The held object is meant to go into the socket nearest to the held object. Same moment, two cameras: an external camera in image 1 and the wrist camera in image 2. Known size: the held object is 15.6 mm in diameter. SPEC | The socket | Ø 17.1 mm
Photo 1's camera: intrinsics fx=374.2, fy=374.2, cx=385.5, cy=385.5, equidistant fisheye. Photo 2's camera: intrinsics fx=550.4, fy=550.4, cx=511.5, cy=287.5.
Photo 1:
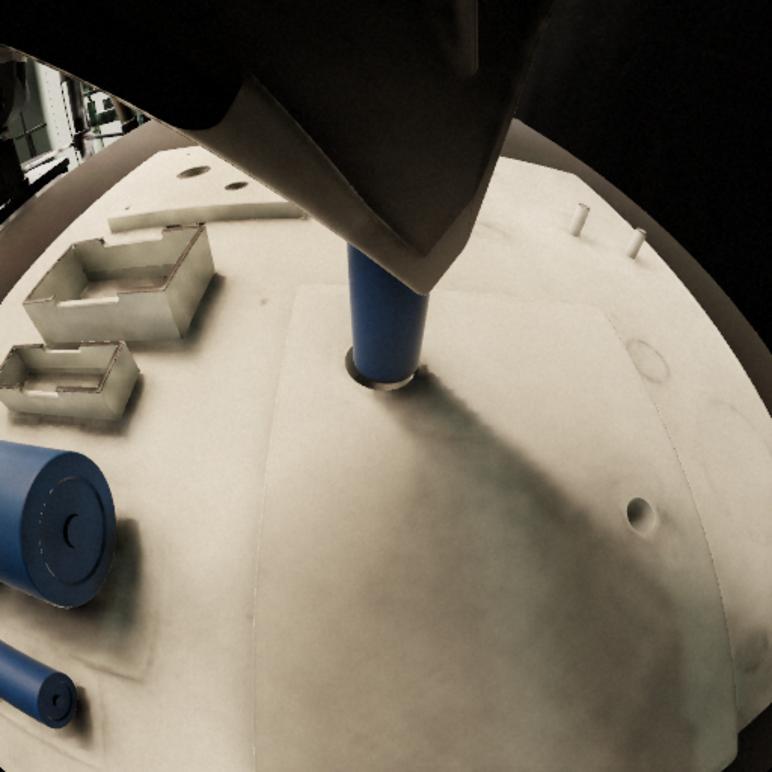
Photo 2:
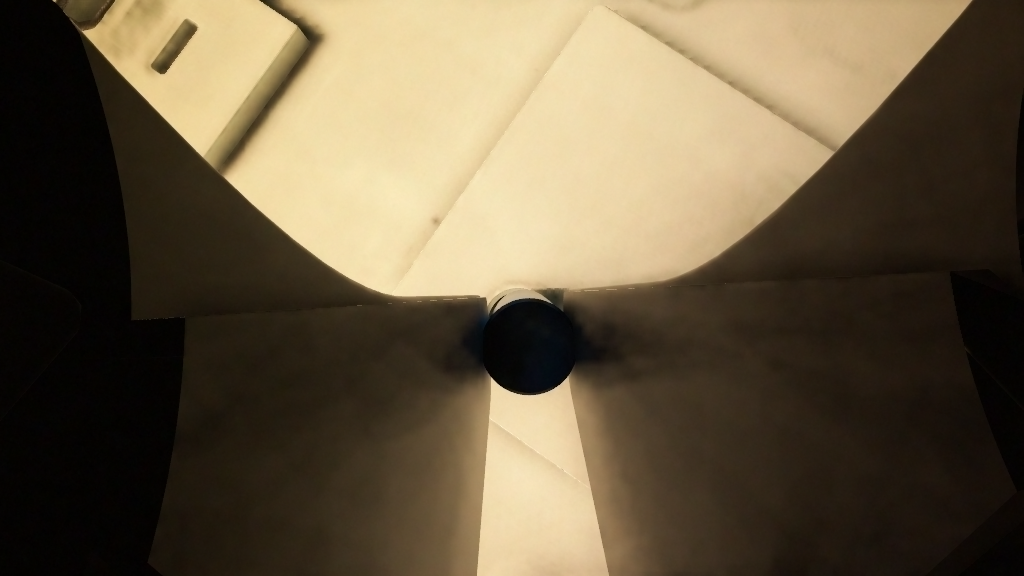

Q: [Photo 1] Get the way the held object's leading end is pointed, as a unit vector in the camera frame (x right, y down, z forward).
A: [-0.03, 0.56, 0.83]
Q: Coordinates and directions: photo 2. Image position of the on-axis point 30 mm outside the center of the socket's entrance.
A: x=515, y=320
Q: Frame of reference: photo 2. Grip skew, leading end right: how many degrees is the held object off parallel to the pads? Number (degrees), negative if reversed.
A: -1
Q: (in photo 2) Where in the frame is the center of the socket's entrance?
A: x=517, y=322
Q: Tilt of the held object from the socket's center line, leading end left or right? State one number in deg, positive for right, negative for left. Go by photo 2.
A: -1
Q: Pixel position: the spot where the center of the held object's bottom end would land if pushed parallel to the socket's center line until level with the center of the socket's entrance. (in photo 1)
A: x=385, y=365
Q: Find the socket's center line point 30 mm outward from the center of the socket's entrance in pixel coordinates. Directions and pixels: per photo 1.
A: x=394, y=255
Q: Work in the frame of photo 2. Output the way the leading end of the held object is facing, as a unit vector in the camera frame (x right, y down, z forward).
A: [0.00, -0.03, 1.00]
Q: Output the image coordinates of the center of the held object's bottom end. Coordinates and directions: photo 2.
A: x=523, y=320
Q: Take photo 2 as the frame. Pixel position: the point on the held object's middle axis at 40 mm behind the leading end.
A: x=527, y=340
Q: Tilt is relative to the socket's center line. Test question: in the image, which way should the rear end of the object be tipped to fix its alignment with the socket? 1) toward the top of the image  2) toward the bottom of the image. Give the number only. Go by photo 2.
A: 1
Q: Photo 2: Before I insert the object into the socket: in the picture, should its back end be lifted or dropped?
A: Lifted
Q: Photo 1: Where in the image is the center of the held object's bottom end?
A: x=386, y=357
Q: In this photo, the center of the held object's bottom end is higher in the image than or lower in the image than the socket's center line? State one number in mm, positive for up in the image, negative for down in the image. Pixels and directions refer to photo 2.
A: 0.3
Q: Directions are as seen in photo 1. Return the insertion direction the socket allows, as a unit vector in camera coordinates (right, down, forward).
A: [-0.09, 0.62, 0.78]
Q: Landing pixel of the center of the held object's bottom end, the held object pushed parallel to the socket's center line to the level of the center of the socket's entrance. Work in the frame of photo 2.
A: x=524, y=321
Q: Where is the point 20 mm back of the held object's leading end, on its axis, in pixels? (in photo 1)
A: x=389, y=294
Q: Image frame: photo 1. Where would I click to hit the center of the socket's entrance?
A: x=380, y=361
